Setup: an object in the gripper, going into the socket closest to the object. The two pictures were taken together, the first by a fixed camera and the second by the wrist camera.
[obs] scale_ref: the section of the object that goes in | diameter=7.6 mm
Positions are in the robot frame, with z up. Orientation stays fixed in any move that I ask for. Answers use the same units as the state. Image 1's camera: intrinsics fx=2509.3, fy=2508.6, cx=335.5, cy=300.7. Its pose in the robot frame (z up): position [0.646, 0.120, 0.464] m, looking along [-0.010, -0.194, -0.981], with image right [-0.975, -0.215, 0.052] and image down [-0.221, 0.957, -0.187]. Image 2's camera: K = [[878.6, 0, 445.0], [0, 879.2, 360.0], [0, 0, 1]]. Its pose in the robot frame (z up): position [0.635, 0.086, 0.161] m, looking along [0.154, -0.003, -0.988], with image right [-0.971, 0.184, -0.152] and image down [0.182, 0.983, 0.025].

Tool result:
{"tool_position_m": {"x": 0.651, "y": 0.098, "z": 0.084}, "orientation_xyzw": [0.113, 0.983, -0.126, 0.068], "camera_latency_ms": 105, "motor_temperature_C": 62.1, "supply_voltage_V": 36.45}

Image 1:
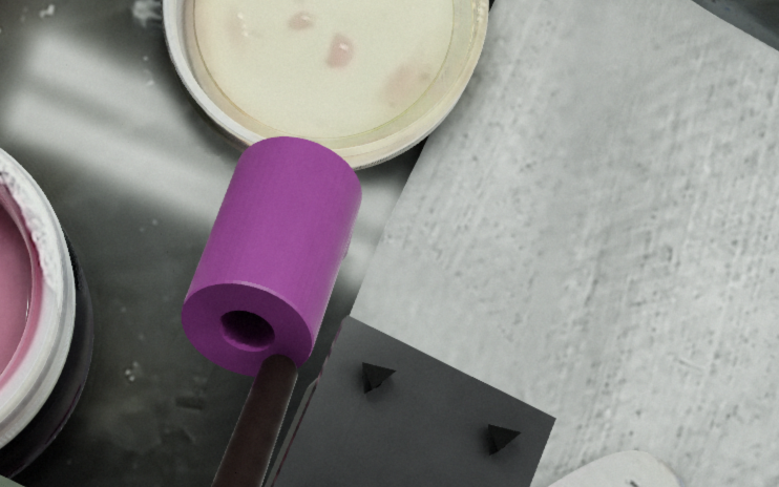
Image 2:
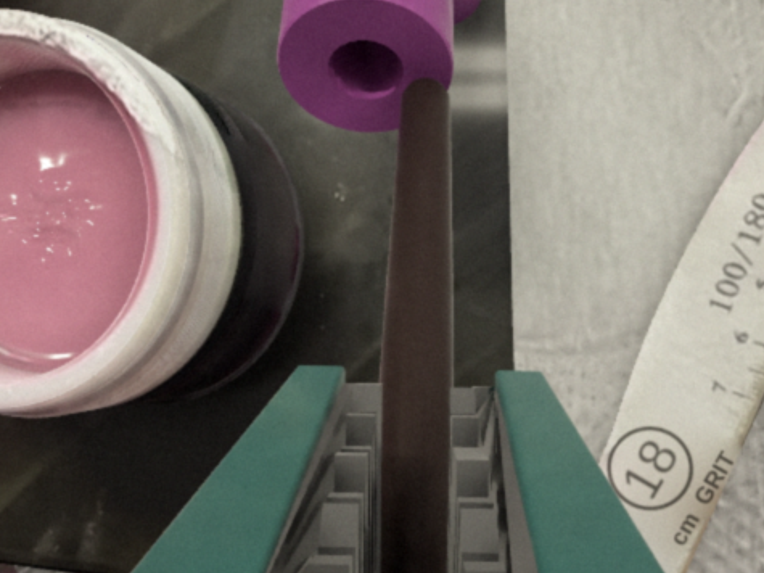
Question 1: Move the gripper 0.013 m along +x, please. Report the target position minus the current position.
{"x": 0.013, "y": 0.000, "z": 0.000}

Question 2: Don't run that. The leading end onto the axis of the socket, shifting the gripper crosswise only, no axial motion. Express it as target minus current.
{"x": 0.007, "y": -0.003, "z": 0.003}
